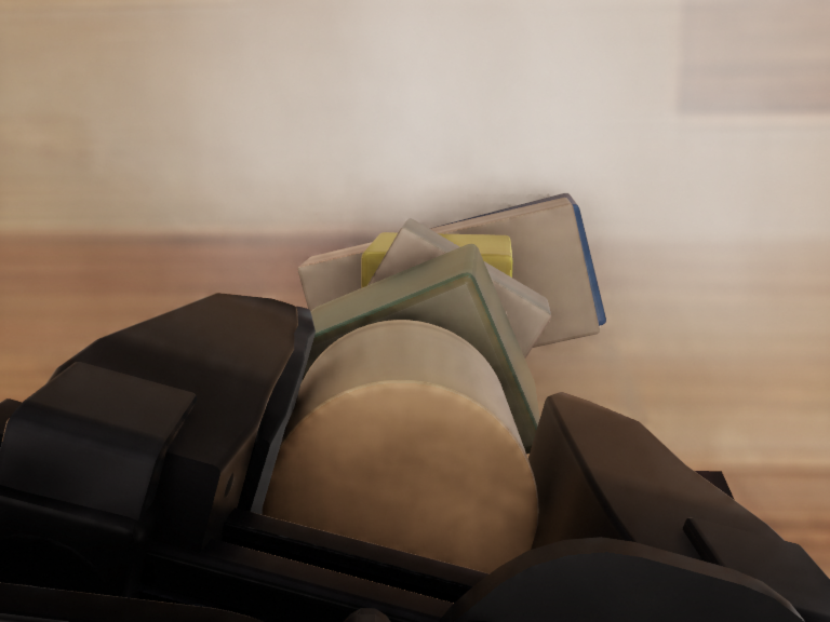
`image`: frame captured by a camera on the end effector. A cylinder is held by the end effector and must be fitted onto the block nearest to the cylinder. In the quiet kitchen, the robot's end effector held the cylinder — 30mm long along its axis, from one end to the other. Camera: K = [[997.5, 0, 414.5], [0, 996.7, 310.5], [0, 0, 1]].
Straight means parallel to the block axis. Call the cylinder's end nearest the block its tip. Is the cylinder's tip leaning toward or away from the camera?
It's leaning away from the camera.
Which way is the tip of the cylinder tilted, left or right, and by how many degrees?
Left, 5 degrees
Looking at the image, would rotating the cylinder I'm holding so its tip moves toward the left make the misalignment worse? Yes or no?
Yes
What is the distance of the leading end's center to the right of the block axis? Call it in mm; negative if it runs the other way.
0
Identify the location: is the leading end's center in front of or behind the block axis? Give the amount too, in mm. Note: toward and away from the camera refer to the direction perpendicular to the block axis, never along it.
0 mm
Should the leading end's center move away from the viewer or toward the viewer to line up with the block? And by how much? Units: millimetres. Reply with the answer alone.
0 mm
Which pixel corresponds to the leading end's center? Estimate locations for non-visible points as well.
(401,423)
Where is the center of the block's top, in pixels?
(408,401)
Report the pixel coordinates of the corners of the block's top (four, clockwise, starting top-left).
(269,353), (471,270), (547,450), (349,524)
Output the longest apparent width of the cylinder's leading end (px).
214 px
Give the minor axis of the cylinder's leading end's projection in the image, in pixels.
204 px
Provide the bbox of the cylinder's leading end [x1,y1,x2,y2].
[293, 319, 507, 524]
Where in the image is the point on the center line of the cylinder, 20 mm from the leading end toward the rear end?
(400,478)
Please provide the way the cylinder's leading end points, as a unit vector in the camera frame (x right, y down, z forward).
[-0.01, -0.19, 0.98]
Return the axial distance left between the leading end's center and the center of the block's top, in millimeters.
9 mm
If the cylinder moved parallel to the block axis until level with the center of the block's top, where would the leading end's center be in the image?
(406,404)
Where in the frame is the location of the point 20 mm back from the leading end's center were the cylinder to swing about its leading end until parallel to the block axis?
(384,480)
